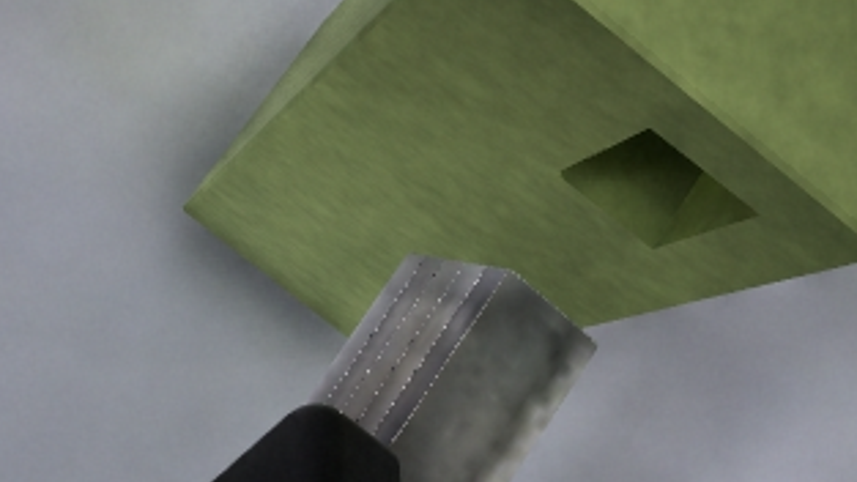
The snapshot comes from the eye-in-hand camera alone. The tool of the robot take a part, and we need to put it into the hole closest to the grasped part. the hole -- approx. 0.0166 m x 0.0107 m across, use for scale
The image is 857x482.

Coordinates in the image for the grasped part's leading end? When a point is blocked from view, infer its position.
(501, 293)
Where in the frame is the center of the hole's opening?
(651, 192)
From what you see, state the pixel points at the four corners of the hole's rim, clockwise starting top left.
(555, 173), (652, 126), (760, 215), (651, 250)
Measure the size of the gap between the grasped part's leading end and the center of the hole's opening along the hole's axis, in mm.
14 mm
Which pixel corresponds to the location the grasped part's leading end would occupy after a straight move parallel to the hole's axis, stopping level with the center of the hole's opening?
(594, 155)
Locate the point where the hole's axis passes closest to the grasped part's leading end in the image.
(560, 332)
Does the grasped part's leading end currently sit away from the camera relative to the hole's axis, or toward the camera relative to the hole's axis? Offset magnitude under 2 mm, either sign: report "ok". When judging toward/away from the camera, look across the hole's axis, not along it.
ok
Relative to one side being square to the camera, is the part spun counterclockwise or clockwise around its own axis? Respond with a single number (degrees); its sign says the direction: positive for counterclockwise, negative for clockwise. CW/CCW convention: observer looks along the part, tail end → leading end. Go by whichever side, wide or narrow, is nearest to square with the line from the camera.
-30
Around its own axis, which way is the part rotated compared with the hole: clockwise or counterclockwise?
clockwise
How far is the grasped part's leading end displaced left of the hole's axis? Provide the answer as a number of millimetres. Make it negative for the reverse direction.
5
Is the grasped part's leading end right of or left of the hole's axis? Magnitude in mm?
left, 5 mm
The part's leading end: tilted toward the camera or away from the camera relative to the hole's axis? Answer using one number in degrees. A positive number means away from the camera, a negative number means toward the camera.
-5
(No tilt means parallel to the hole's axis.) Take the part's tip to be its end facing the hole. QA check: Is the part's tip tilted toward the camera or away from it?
The tip is tilted 5° toward the camera.
